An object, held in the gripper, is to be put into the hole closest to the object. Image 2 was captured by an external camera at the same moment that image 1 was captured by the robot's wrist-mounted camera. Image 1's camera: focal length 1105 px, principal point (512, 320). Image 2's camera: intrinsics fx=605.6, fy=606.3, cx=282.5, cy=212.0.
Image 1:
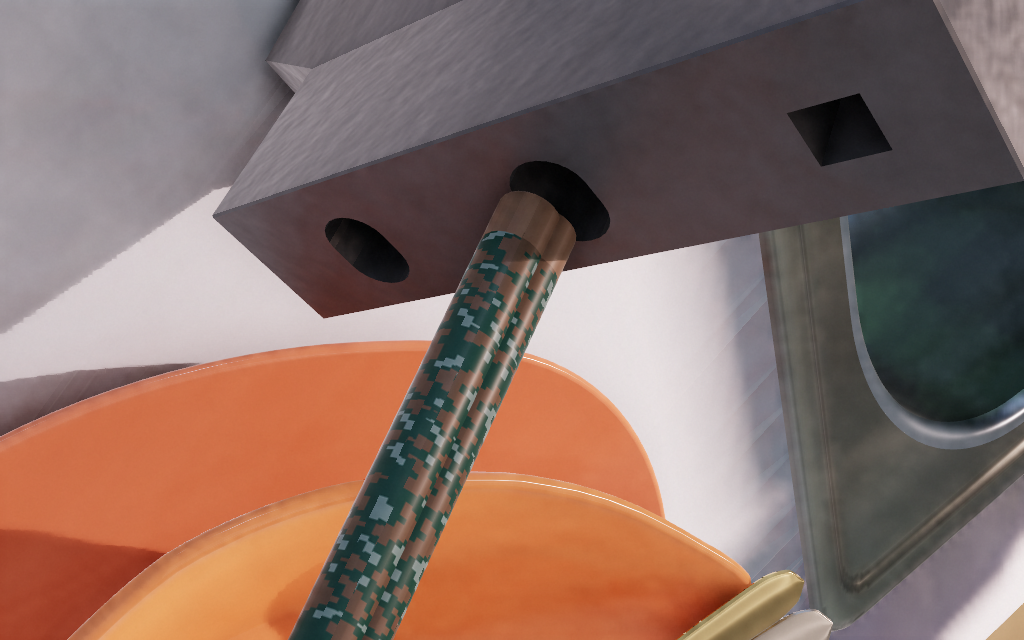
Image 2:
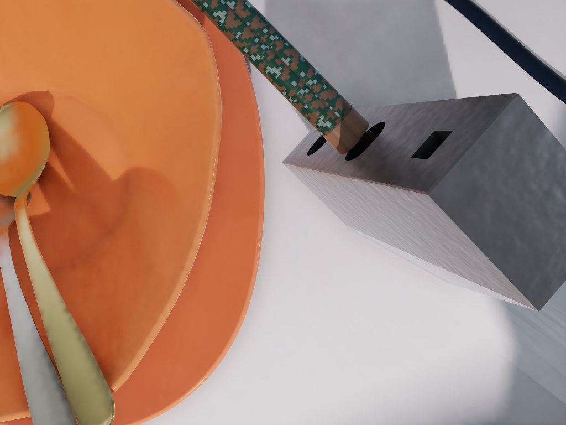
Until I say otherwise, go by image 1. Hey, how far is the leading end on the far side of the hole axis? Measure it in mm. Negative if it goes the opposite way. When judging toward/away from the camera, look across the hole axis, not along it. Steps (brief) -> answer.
Image 1: leading end at (539, 218), hole at (559, 202)
Image 2: leading end at (355, 139), hole at (364, 141)
Let g be the gap along the axis, d the offset away from image 1's camera, and s the offset to the right in image 1
s ≈ -1.7 mm
In image 1 it looks 3.4 mm out along the axis: 0.79 g + 0.61 d = 3.4
In image 2 it looks -1.7 mm across the axis (right is positive): -0.78 d - 0.62 s = -1.7
Solving: g = 1.6 mm, d = 3.5 mm
=> 3.5
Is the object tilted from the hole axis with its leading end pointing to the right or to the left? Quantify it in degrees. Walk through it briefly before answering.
Leading end at (539, 218)
50 mm back along its center line: (400, 512)
If it were straight, that would be at (402, 510)
The difference has a component of 0.6 px to the left
At about 7.99 px/mm, that's 0.6 / 7.99 = 0.1 mm
Its back end leans asin(0.1 / 50) = 0° that way
=> 0 deg
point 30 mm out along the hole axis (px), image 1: (484, 366)
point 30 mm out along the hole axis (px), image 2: (298, 72)
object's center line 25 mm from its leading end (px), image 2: (301, 83)
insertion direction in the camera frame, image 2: [0.70, 0.66, 0.26]
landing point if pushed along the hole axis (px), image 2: (358, 142)
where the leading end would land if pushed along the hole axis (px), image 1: (542, 210)
